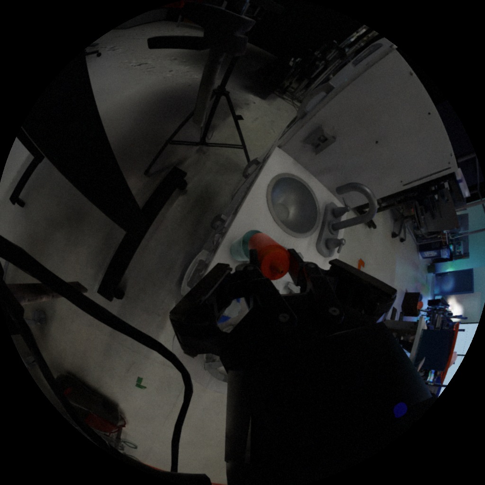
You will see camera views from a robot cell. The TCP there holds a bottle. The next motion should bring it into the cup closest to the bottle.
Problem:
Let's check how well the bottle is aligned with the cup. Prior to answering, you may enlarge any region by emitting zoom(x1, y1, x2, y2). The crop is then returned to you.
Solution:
zoom(220, 180, 360, 320)
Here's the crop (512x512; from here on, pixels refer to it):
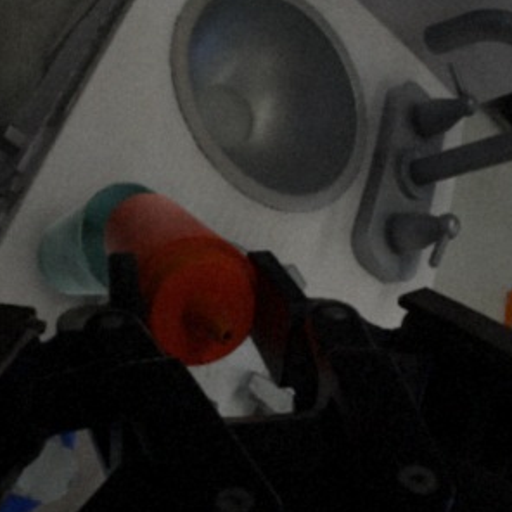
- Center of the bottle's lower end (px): (147, 236)
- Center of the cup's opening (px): (131, 238)
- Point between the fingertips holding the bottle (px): (189, 284)
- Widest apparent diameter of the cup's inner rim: 109 px
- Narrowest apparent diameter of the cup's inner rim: 96 px
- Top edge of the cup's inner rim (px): (116, 185)
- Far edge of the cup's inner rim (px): (176, 224)
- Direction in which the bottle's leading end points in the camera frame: [-0.06, -0.19, 0.98]
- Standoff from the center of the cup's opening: 16.3 mm
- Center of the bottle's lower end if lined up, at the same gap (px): (150, 232)
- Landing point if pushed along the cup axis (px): (128, 242)
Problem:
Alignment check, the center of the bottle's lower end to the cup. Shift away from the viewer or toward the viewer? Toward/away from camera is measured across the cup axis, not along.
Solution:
Away
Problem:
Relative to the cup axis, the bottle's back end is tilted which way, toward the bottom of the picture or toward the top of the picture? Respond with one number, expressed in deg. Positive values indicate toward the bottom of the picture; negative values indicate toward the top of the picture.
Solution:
14
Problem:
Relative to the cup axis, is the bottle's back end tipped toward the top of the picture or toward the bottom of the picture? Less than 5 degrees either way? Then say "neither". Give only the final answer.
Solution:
Down
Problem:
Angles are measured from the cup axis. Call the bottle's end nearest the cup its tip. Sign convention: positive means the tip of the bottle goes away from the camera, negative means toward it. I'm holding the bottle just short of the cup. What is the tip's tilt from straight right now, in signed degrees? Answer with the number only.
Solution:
24
